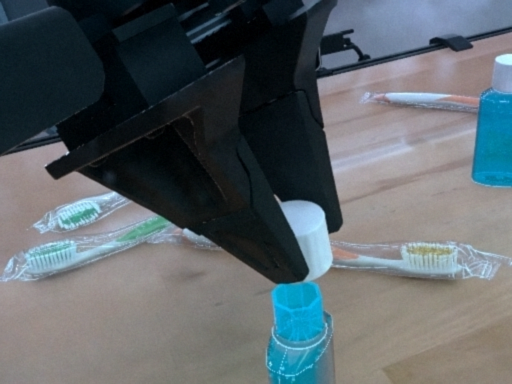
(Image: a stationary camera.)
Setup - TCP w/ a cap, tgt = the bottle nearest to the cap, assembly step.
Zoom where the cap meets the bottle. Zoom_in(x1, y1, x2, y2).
zoom_in(200, 210, 370, 380)
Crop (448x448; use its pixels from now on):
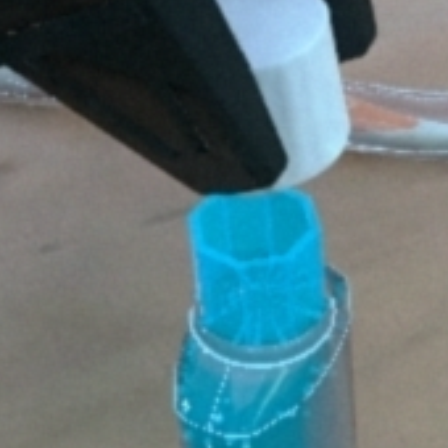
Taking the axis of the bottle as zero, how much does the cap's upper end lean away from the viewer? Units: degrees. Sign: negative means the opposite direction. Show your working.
Lower end at (260, 137)
10 mm back along its center line: (248, 74)
If it were straight, that would be at (255, 74)
The difference has a component of 0.7 px away from the viewer
At about 4.65 px/mm, that's 0.7 / 4.65 = 0.2 mm
Its upper end leans asin(0.2 / 10) = 1° that way, so its lower end points toward the viewer
=> 1
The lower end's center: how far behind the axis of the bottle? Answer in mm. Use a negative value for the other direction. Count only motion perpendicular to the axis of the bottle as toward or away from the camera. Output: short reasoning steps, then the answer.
Lower end at (260, 137), bottle at (254, 222)
Gap along the axis ≈ 14.0 mm
Pushed straight on, it lands at (267, 221)
Its miss has a component of 0.3 px away from the viewer
Scale that way ≈ 4.99 px/mm
Offset = 0.3 / 4.99 = 0.1 mm
=> 0.1
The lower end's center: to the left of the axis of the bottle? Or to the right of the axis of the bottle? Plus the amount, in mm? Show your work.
Lower end at (260, 137), bottle at (254, 222)
Gap along the axis ≈ 14.0 mm
Pushed straight on, it lands at (267, 221)
Its miss has a component of 12.9 px to the right
Scale that way ≈ 7.52 px/mm
Offset = 12.9 / 7.52 = 1.7 mm
=> 1.7 mm right
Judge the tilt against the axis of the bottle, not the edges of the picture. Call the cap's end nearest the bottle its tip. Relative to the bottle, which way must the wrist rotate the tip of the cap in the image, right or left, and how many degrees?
Left, 5 degrees
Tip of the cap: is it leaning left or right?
Right.
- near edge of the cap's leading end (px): (265, 195)
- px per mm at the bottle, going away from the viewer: 5.0
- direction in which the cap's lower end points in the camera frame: [0.19, 0.85, 0.49]
